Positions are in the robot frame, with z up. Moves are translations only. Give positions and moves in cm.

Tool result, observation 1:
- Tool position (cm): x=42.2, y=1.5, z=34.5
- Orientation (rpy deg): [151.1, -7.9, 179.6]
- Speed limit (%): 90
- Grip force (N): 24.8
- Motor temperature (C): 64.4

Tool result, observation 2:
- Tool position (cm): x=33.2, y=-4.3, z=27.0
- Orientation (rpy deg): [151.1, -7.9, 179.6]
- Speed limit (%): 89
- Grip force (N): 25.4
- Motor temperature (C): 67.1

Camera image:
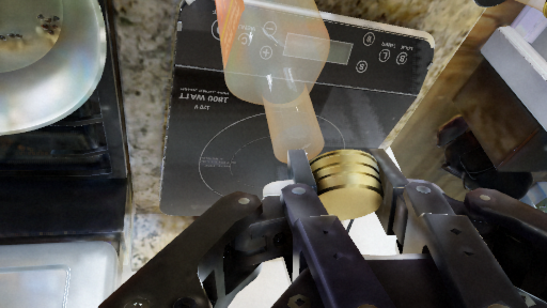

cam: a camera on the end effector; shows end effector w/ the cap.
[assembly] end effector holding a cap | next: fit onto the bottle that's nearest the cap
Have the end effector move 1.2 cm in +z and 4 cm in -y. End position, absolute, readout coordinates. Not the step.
x=33.2, y=-8.3, z=28.2

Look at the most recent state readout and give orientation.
[151.1, -7.9, 179.6]

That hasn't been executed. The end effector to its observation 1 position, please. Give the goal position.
x=42.2, y=1.5, z=34.5
